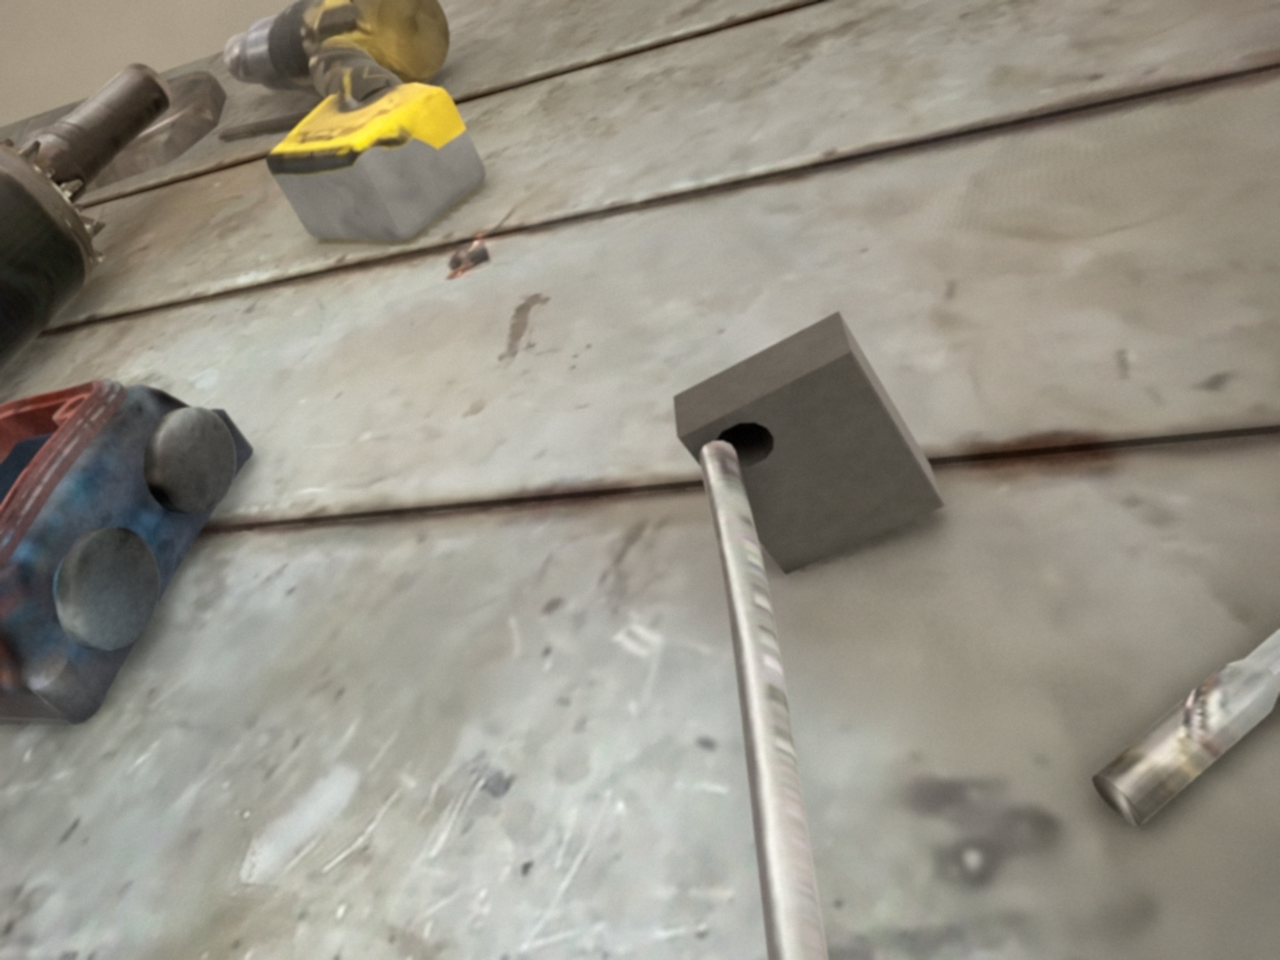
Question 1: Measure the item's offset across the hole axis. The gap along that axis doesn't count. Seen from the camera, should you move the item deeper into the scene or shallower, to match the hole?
Deeper
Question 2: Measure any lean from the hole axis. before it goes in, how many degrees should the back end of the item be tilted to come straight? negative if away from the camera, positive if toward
-4.0°
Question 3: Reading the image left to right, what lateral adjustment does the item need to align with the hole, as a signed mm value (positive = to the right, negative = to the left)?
+7.1 mm
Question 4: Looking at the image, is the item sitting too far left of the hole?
Yes
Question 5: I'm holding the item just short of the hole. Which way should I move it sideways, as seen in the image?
Right.
